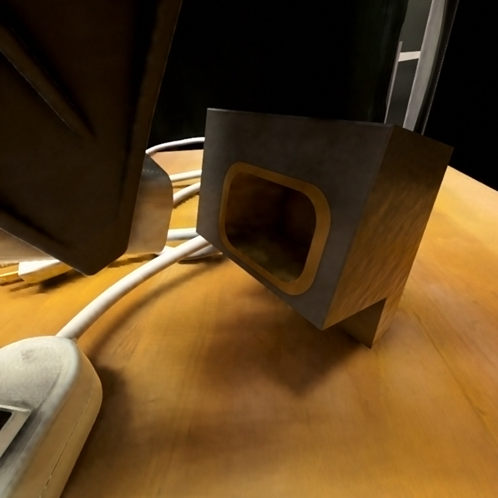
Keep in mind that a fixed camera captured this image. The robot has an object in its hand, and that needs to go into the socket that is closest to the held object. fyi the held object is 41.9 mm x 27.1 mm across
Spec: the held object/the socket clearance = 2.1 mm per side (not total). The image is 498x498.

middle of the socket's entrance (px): [261, 223]
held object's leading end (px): [147, 197]
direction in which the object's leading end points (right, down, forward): [0.77, -0.06, 0.63]
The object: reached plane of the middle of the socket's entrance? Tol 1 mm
no
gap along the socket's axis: 33 mm
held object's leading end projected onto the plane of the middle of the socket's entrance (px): [225, 197]
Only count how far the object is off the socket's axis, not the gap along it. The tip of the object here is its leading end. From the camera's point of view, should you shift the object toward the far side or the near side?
The near side
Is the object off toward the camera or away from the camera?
away from the camera
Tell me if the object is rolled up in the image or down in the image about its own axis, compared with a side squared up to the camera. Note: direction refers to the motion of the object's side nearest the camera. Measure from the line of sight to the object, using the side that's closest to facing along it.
down
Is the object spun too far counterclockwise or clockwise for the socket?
Clockwise
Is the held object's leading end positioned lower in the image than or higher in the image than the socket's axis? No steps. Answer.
higher
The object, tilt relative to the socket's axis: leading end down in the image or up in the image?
down
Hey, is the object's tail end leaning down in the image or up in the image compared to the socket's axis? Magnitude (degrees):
up, 4 degrees
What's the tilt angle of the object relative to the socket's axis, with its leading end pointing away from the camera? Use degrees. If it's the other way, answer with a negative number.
1
